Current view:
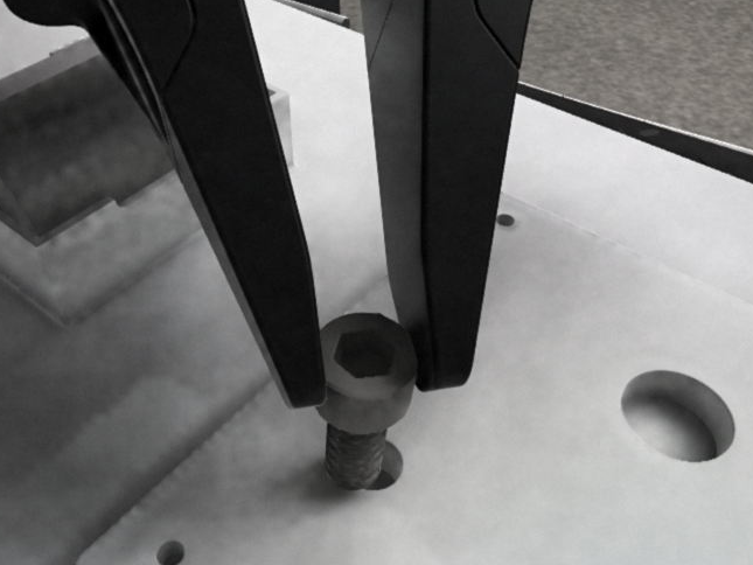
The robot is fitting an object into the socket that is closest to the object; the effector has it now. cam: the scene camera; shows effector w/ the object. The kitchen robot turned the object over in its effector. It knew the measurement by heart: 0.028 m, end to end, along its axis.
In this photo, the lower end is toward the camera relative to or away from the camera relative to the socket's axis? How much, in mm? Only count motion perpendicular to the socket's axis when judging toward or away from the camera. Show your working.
Lower end at [352, 466], socket at [372, 462]
Gap along the axis ≈ 3.2 mm
Pushed straight in, it lands at [352, 477]
Its miss has a component of 15.3 px toward the camera
Scale that way ≈ 5.93 px/mm
Offset = 15.3 / 5.93 = 2.6 mm
Final answer: toward, 2.6 mm

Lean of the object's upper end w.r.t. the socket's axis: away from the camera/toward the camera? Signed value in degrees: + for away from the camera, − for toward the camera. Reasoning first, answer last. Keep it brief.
If it were straight, the object would be seen about 30° from end-on
It's seen about 27° from end-on
Its upper end leans 30 - 27 = 3° toward the camera, so its lower end points away from the camera
Final answer: -3

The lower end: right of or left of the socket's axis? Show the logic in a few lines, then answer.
Lower end at [352, 466], socket at [372, 462]
Gap along the axis ≈ 3.2 mm
Pushed straight in, it lands at [352, 477]
Its miss has a component of 20.0 px left
Scale that way ≈ 6.63 px/mm
Offset = 20.0 / 6.63 = 3.0 mm
Final answer: left

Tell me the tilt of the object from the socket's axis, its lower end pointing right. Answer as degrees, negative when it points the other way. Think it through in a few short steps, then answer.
Lower end at [352, 466]
20 mm back along its center line: [360, 391]
If it were straight, that would be at [353, 385]
The difference has a component of 7.0 px right
At about 7.95 px/mm, that's 7.0 / 7.95 = 0.9 mm
Its upper end leans asin(0.9 / 20) = 3° that way, so its lower end points left
Final answer: -3
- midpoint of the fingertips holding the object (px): [384, 396]
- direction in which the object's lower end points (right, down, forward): [-0.04, 0.65, 0.76]
